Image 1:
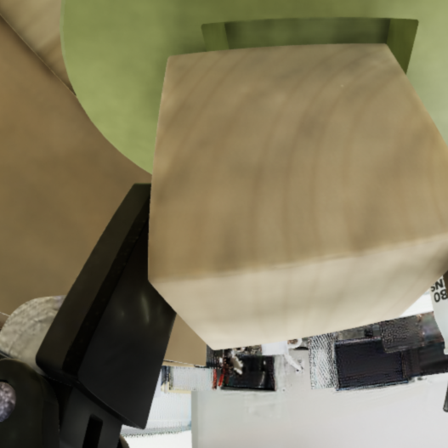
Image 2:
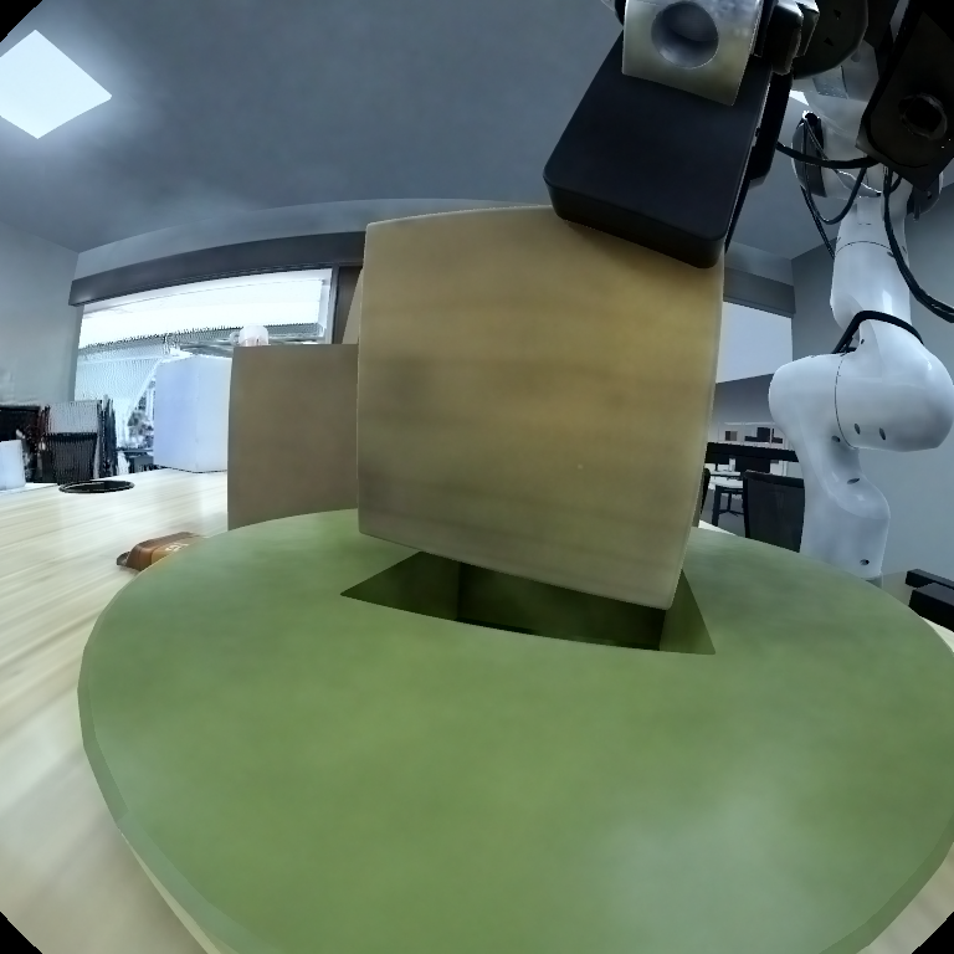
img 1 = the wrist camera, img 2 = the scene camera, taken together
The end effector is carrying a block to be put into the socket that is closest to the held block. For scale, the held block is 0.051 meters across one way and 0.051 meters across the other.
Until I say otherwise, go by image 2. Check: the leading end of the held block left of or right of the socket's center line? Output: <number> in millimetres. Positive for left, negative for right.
+1
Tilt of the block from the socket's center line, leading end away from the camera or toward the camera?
Away
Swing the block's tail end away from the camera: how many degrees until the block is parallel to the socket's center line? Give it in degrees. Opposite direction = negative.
+10
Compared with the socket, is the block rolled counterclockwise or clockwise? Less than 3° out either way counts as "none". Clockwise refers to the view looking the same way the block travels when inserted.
Clockwise
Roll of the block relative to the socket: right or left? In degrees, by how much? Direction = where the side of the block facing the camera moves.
Left, 5°
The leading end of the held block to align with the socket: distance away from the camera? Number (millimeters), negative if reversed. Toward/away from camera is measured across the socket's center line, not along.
-9
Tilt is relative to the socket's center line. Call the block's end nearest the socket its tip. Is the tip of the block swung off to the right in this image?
No.
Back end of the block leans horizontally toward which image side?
Right
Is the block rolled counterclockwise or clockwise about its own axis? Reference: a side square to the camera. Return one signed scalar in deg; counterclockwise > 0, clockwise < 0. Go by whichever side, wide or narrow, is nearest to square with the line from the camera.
-14
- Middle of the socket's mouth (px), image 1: x=310, y=95
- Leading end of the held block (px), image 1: x=278, y=124
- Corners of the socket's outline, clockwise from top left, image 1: x=200, y=24, x=419, y=19, x=386, y=148, x=234, y=153
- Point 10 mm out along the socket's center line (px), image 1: x=312, y=122
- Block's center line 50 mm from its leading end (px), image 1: x=317, y=306
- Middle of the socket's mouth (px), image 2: x=546, y=572
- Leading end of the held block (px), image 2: x=544, y=519
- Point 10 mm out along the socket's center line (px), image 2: x=551, y=518
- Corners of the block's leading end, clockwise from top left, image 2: x=356, y=534, x=479, y=470, x=674, y=505, x=669, y=613
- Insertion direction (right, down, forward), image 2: [-0.05, 0.99, 0.10]
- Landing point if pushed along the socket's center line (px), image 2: x=541, y=558
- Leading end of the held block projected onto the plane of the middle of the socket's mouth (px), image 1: x=279, y=103
